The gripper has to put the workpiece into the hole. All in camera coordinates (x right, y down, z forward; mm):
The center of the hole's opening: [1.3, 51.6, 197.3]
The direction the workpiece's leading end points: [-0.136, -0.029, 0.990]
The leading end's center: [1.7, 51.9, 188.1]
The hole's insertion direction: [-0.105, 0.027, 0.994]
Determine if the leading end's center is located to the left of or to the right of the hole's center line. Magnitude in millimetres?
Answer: left, 0.6 mm
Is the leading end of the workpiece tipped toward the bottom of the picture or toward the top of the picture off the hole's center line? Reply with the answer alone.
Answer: up
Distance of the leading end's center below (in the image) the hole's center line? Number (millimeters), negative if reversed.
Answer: 0.6
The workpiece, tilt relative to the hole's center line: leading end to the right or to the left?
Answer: left
